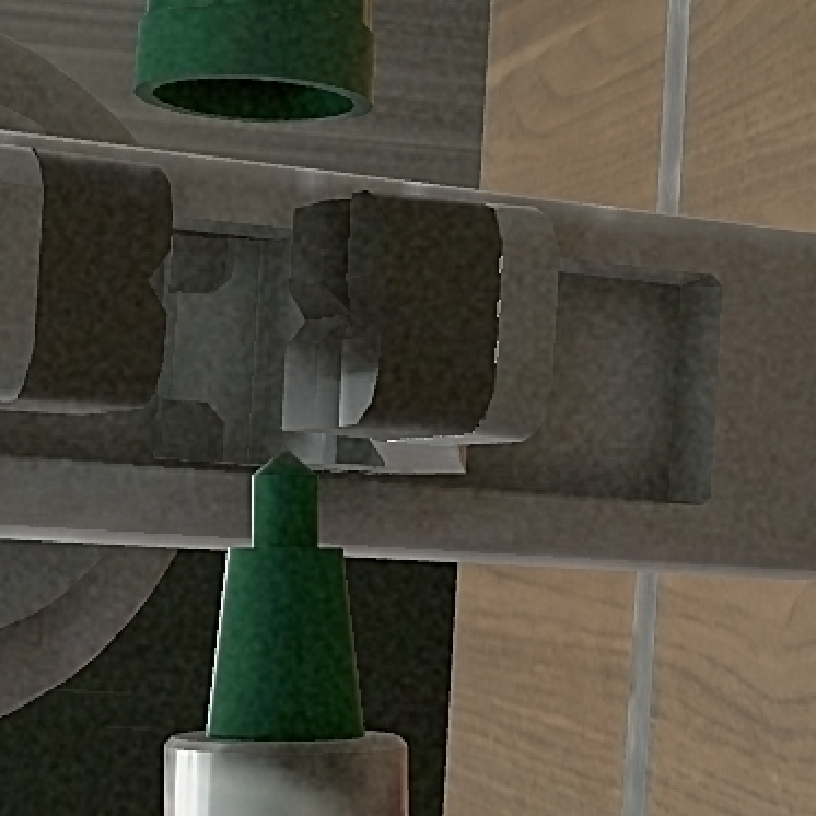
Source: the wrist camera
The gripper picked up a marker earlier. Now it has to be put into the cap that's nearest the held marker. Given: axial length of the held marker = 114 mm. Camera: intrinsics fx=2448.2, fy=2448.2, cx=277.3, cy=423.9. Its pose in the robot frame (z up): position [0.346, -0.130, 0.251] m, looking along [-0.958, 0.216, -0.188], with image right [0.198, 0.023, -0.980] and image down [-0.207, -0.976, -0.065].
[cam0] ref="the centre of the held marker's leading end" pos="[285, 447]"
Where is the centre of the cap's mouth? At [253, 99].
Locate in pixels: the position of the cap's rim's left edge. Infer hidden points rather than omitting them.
[151, 93]
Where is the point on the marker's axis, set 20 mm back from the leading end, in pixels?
[285, 736]
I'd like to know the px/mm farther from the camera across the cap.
2.7
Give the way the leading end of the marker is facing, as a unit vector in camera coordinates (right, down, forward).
[0.00, -1.00, 0.06]
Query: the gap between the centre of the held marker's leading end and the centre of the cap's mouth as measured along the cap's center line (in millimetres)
25.9 mm
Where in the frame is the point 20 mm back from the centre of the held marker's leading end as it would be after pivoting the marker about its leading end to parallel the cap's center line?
[267, 735]
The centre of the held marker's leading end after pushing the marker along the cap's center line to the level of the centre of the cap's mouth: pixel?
[307, 80]
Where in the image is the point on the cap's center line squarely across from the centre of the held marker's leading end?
[231, 450]
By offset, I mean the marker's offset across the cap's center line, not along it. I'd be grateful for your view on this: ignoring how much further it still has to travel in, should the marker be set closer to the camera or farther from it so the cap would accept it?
farther
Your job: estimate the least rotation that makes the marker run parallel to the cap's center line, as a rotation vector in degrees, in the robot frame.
[-4, 1, 0]
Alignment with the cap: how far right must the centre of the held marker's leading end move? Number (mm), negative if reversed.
-3.8
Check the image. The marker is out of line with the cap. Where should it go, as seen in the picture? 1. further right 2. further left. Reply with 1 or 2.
2
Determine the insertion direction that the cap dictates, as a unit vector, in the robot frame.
[0.16, 0.99, -0.01]
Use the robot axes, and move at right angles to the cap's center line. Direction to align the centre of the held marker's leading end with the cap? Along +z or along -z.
+z
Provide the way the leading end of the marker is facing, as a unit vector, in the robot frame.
[0.15, 0.99, 0.05]
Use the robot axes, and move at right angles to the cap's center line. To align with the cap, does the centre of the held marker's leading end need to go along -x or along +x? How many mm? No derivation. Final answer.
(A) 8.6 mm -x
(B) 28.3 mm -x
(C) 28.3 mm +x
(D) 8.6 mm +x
A
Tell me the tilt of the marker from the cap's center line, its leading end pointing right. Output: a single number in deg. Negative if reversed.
-4
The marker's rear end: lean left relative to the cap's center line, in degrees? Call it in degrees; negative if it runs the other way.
-4
